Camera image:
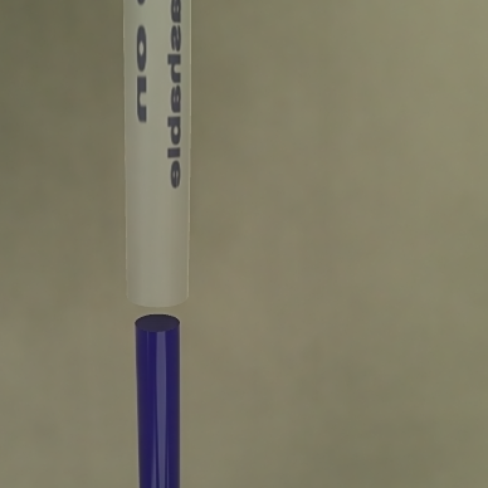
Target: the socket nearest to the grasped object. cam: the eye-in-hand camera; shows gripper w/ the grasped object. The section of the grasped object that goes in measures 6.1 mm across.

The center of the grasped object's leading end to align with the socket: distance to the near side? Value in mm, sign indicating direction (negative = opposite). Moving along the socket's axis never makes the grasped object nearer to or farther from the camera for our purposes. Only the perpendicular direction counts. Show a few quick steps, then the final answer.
Leading end at (157, 322), socket at (157, 295)
Gap along the axis ≈ 3.1 mm
Pushed straight in, it lands at (157, 300)
Its miss has a component of 5.2 px to the near side
Scale that way ≈ 2.77 px/mm
Offset = 5.2 / 2.77 = 1.9 mm
=> -1.9
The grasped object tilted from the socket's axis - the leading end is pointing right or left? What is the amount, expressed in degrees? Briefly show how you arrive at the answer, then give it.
Leading end at (157, 322)
20 mm back along its center line: (159, 447)
If it were straight, that would be at (157, 446)
The difference has a component of 2.1 px right
At about 6.81 px/mm, that's 2.1 / 6.81 = 0.3 mm
Its rear end leans asin(0.3 / 20) = 1° that way, so its leading end points left
=> Left, 1°
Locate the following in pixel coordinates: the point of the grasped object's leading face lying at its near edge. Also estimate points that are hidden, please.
(157, 331)
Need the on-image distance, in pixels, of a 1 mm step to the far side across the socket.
2.7
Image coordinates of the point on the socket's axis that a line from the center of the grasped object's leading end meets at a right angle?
(157, 317)
